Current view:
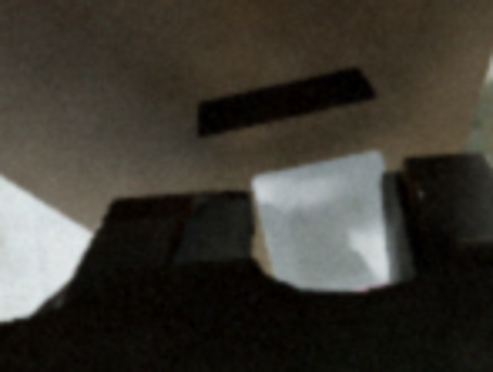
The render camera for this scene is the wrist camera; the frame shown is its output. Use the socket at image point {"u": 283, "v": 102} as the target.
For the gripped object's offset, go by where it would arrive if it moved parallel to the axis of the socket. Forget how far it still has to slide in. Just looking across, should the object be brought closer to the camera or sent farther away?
closer
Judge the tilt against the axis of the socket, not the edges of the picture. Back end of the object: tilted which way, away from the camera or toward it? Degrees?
Away from the camera, 26°
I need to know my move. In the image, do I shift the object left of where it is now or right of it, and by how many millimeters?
Left of it, 1.9 mm
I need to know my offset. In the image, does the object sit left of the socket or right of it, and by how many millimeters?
Right of it, 1.9 mm
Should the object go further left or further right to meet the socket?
left
